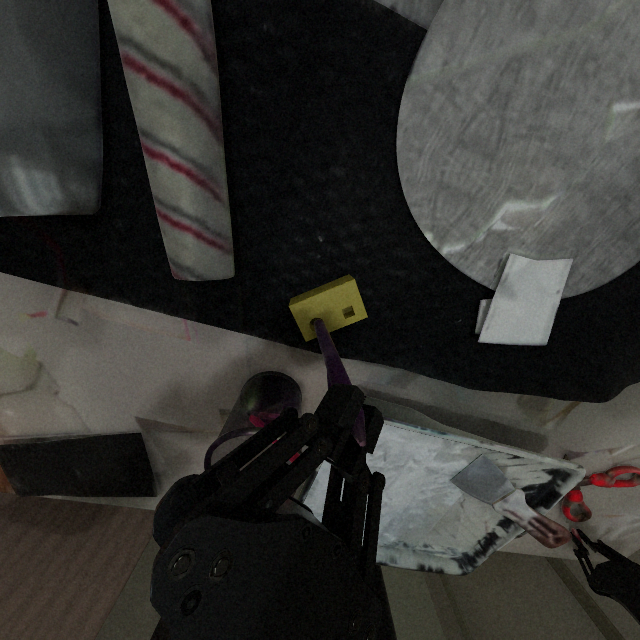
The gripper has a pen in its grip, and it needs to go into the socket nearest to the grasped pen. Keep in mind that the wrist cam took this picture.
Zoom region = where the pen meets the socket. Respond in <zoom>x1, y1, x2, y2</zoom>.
<zoom>260, 270, 360, 370</zoom>
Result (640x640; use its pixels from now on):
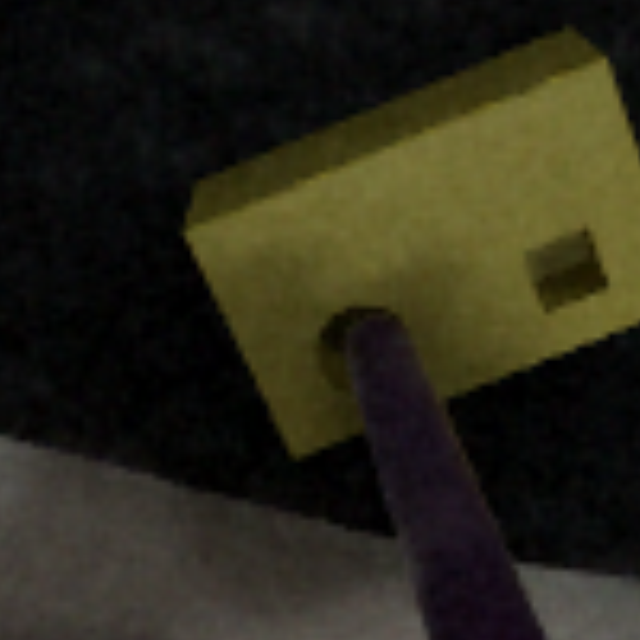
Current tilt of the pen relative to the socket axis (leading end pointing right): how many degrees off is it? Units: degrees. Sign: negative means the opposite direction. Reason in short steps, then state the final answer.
Leading end at (376, 342)
50 mm back along its center line: (423, 480)
If it were straight, that would be at (396, 485)
The difference has a component of 27.6 px right
At about 7.89 px/mm, that's 27.6 / 7.89 = 3.5 mm
Its rear end leans asin(3.5 / 50) = 4° that way, so its leading end points left
Final answer: -4
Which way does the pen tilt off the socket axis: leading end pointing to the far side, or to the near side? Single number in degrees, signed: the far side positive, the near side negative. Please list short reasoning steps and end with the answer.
Leading end at (376, 342)
50 mm back along its center line: (423, 480)
If it were straight, that would be at (396, 485)
The difference has a component of 0.8 px to the near side
At about 7.06 px/mm, that's 0.8 / 7.06 = 0.1 mm
Its rear end leans asin(0.1 / 50) = 0° that way
Final answer: 0
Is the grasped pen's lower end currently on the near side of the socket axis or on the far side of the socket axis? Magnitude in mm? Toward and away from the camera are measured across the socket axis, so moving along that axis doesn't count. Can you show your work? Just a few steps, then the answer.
Leading end at (376, 342), socket at (365, 351)
Gap along the axis ≈ 1.6 mm
Pushed straight in, it lands at (376, 338)
Its miss has a component of 11.8 px to the near side
Scale that way ≈ 5.73 px/mm
Offset = 11.8 / 5.73 = 2.1 mm
Final answer: near side, 2.1 mm
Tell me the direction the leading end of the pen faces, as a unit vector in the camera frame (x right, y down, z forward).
[-0.12, -0.34, 0.93]
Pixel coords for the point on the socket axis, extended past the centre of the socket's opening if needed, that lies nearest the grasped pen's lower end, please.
(365, 355)
